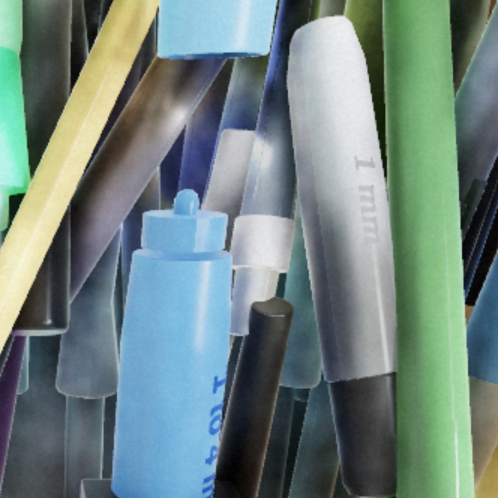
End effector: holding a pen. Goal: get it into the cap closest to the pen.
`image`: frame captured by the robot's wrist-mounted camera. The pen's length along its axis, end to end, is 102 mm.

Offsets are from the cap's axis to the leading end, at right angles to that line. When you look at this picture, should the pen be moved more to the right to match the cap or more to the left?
right
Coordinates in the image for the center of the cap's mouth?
(212, 55)
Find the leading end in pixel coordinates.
(187, 189)
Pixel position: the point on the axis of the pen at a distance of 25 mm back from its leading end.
(174, 346)
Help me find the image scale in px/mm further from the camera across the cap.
0.4
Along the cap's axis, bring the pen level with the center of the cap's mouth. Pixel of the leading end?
(197, 55)
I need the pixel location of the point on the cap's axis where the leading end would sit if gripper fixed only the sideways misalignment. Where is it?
(201, 188)
